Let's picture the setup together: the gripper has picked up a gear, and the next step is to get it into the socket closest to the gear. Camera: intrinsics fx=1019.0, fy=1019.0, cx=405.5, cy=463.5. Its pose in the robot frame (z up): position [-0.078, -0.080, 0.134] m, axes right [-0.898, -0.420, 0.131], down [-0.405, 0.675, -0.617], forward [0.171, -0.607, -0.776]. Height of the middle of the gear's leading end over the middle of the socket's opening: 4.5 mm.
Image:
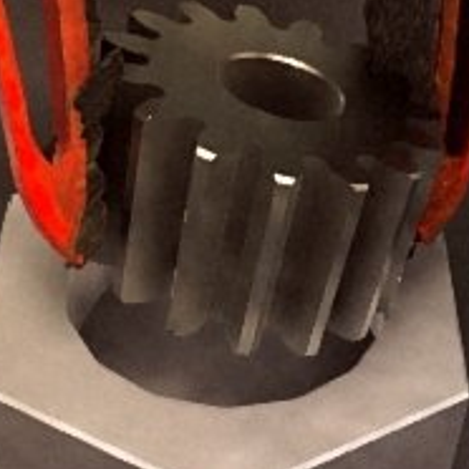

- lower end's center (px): (243, 255)
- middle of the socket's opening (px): (229, 288)
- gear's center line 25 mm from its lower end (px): (281, 87)
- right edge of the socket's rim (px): (386, 293)
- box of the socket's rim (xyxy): [67, 190, 385, 406]
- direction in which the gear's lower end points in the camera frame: [-0.29, 0.68, 0.68]
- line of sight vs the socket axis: 48°
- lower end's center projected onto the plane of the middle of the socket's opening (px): (243, 280)
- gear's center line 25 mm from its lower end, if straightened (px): (245, 92)
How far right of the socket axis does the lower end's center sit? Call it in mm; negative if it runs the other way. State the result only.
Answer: 2
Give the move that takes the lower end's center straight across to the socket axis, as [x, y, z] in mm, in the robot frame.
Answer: [0.7, 2.5, 0.0]
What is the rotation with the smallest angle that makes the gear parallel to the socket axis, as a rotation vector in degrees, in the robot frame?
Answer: [-10, 6, 0]
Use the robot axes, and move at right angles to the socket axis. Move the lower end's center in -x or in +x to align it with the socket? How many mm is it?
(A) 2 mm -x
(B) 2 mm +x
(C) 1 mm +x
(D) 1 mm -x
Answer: C
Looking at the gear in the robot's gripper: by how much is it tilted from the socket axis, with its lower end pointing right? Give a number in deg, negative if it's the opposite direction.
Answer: -10
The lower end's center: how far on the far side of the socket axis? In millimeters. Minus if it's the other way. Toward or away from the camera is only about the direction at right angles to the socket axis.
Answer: 2
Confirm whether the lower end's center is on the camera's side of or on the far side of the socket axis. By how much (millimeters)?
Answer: far side, 2 mm
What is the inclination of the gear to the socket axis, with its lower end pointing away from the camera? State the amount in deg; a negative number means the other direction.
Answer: -5
